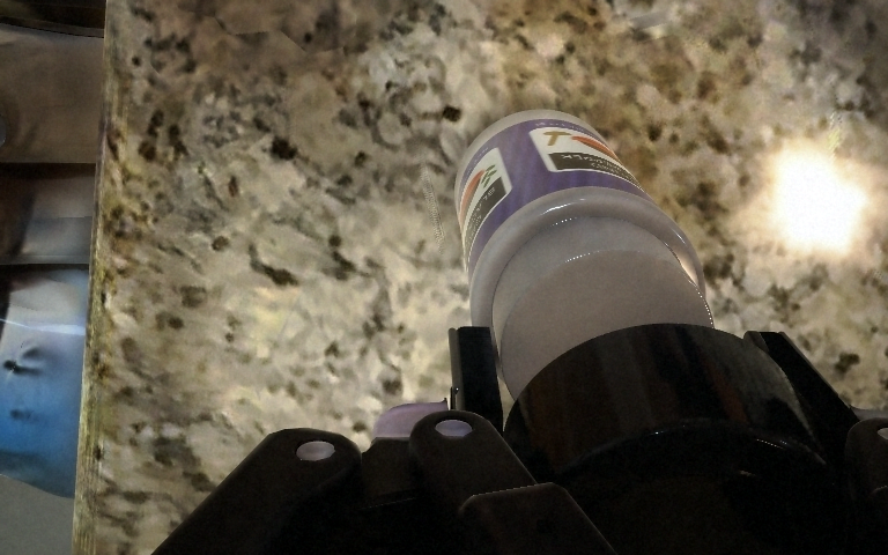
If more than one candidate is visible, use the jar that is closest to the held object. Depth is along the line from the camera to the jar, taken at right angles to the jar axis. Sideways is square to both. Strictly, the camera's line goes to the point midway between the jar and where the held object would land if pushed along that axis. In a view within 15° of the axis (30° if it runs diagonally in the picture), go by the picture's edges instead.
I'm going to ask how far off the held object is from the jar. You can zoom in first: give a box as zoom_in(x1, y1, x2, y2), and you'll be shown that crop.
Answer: zoom_in(358, 25, 888, 555)
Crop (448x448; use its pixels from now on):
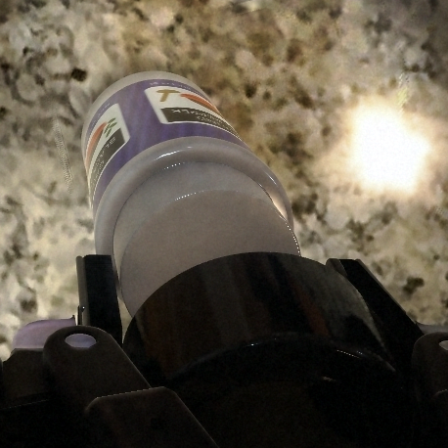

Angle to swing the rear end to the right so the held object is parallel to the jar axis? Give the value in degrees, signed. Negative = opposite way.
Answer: 5

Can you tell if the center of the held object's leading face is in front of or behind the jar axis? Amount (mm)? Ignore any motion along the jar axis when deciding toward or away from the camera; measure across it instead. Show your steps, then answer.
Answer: Leading end at (245, 352), jar at (211, 275)
Gap along the axis ≈ 27.5 mm
Pushed straight on, it lands at (215, 283)
Its miss has a component of 9.0 px away from the viewer
Scale that way ≈ 4.18 px/mm
Offset = 9.0 / 4.18 = 2.2 mm
So: 2.2 mm behind

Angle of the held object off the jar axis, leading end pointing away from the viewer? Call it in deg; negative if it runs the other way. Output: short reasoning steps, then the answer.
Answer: If it were straight, the held object would be seen about 34° from end-on
It's seen about 45° from end-on
Its rear end leans 45 - 34 = 11° away from the viewer, so its leading end points toward the viewer
So: -11

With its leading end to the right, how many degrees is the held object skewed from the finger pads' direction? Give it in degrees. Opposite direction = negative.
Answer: -1
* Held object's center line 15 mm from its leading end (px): (264, 415)
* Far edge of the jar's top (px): (243, 347)
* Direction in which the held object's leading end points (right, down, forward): [-0.01, -0.54, 0.84]
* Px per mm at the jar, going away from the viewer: 4.2
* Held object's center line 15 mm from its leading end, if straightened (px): (267, 401)
